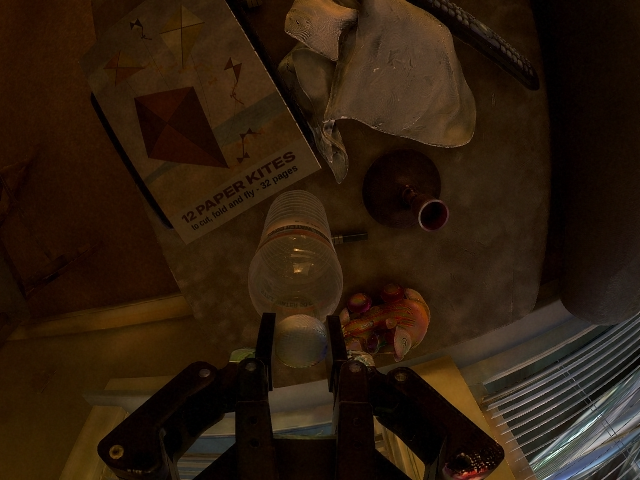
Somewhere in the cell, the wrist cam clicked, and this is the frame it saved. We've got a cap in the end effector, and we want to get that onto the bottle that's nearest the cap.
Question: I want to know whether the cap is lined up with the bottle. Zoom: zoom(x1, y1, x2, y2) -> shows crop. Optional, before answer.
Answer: zoom(270, 280, 370, 380)
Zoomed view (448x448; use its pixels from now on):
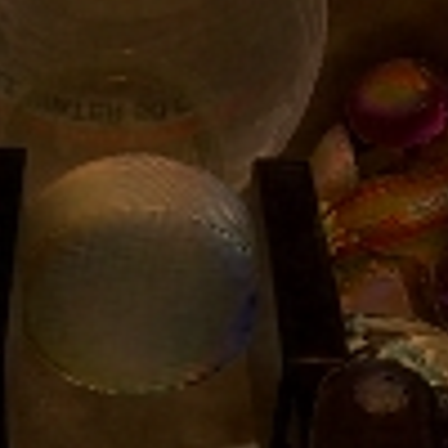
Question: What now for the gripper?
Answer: Tilt the cap's back end 4° to the far side, pivoting on its leading end. Move the cap 3.1 mm left. Then guide it straight on.
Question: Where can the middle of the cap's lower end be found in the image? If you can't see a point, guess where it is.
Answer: (137, 253)
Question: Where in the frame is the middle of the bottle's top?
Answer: (111, 212)
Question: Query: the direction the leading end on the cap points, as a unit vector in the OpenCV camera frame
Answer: [-0.07, -0.34, 0.94]
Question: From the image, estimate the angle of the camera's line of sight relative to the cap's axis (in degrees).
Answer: 38
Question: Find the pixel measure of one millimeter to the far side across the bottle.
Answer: 6.1
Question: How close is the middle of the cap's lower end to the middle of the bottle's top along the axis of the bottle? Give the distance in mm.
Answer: 7.7 mm
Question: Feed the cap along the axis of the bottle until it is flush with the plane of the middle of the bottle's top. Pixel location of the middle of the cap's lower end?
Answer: (136, 212)
